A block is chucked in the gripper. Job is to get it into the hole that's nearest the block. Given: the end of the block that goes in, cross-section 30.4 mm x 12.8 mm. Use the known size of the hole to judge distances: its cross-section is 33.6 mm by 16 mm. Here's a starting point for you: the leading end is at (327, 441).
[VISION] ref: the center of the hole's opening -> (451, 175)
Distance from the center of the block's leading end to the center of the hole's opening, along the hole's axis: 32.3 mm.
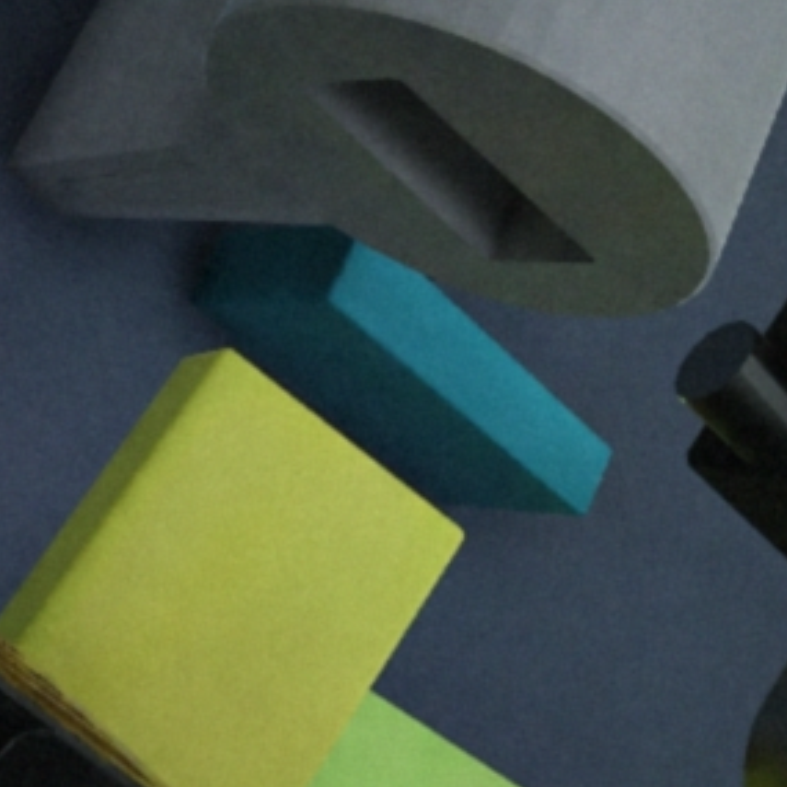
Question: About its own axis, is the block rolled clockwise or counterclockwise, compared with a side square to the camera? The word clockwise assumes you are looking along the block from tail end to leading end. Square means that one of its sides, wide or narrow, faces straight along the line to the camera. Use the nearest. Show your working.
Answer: Across its leading end, its midline runs from (206, 345) to (442, 532)
Square to the camera, that would run from (197, 354) to (456, 527)
So it's rolled about 16° clockwise
Final answer: clockwise
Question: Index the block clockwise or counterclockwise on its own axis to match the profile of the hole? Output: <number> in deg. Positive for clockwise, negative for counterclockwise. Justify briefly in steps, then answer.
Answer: Across its leading end, its midline runs from (206, 345) to (442, 532)
Matched to the hole, that would run from (231, 346) to (413, 527)
So it's rolled about 20° counterclockwise
Final answer: 20
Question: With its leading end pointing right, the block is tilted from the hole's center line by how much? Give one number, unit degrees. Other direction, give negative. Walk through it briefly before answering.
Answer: Leading end at (327, 441)
30 mm back along its center line: (151, 702)
If it were straight, that would be at (194, 726)
The difference has a component of 48.6 px left
At about 10.89 px/mm, that's 48.6 / 10.89 = 4.5 mm
Its tail end leans asin(4.5 / 30) = 9° that way, so its leading end points right
Final answer: 9
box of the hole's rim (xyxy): [302, 78, 588, 263]
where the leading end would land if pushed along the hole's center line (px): (454, 167)
